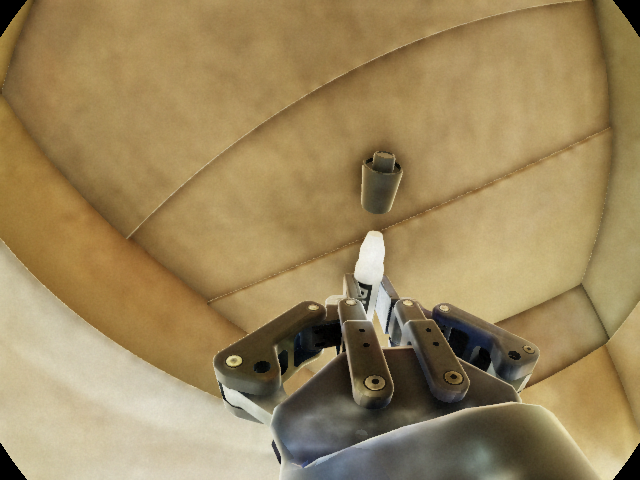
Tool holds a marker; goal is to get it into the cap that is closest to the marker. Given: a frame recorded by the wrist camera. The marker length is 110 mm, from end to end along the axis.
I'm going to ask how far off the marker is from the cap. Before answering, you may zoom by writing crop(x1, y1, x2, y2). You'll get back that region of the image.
crop(290, 150, 460, 320)
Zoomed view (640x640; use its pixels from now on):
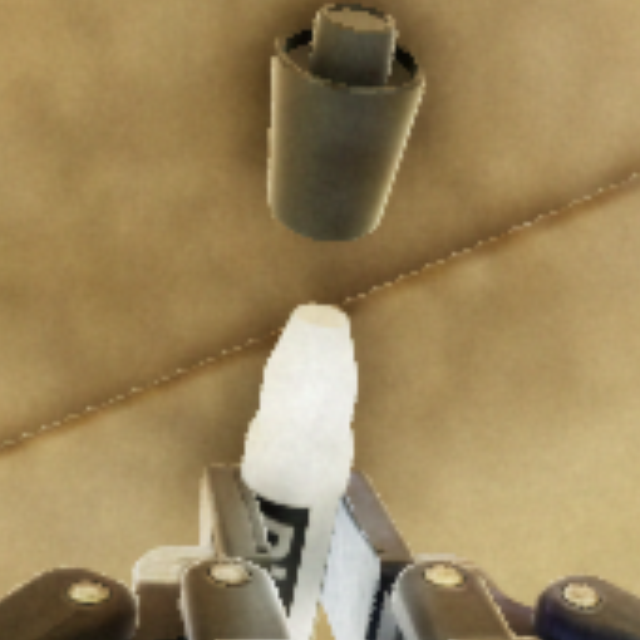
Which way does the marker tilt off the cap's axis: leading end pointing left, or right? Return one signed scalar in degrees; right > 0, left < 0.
-3
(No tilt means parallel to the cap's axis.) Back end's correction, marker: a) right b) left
b
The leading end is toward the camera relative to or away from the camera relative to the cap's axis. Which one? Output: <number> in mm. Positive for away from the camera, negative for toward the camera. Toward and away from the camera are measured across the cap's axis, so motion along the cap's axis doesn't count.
2.3
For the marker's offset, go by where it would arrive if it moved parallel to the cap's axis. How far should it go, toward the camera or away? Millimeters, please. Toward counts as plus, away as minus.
+2.3 mm
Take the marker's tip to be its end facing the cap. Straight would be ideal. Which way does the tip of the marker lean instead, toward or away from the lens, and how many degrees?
Away from the lens, 15°
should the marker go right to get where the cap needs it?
no
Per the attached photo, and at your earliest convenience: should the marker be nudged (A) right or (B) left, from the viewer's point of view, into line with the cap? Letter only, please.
B
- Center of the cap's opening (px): [324, 208]
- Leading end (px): [320, 315]
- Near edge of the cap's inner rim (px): [317, 238]
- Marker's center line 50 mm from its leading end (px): [276, 577]
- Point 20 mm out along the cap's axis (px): [302, 321]
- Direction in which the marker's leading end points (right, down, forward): [0.05, -0.90, -0.44]
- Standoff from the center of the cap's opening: 20.0 mm
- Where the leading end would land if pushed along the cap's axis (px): [344, 202]
